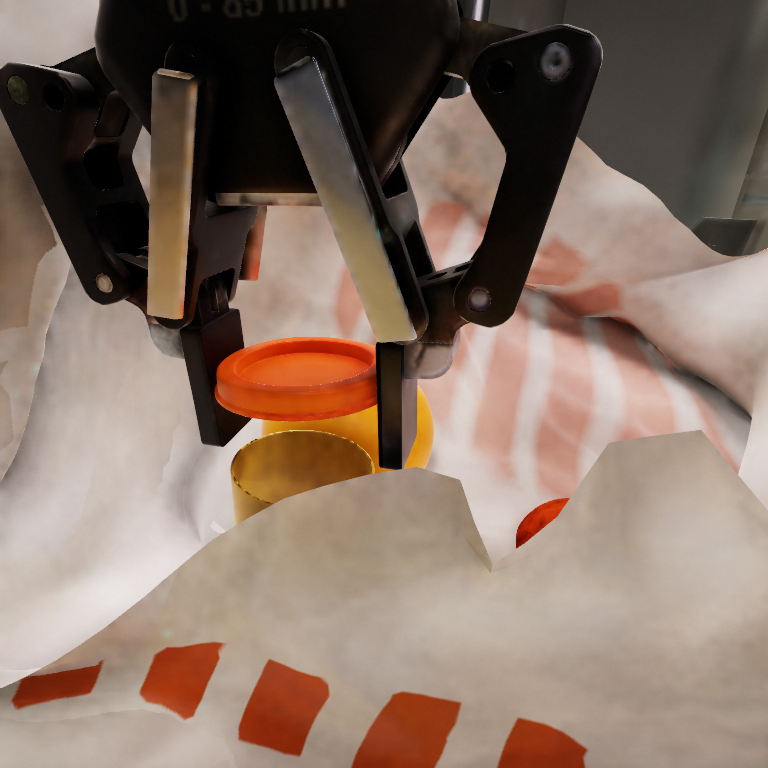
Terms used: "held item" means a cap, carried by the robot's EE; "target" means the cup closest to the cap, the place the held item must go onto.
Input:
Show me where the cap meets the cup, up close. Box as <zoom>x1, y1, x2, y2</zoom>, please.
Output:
<zoom>190, 300, 440, 550</zoom>
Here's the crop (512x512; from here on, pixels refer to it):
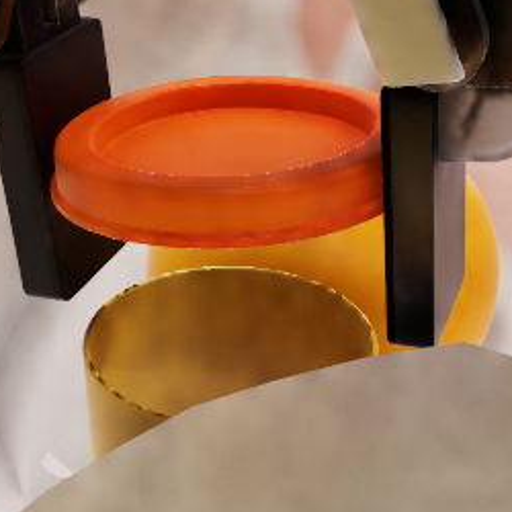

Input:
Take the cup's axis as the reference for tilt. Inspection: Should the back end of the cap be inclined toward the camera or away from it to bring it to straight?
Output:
The back end should be inclined 4° toward the camera.

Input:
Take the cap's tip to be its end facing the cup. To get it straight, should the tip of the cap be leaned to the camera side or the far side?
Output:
Lean it 4° to the far side.

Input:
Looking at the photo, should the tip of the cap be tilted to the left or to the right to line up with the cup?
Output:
To the left.
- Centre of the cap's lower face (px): (239, 174)
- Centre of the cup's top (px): (233, 336)
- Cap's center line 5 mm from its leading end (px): (236, 141)
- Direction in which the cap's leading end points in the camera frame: [0.04, 0.93, 0.36]
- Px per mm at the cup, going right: 6.5
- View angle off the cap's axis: 69°
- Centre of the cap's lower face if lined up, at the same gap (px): (236, 172)
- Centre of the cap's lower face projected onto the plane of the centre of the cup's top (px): (236, 339)
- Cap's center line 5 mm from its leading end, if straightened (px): (240, 142)
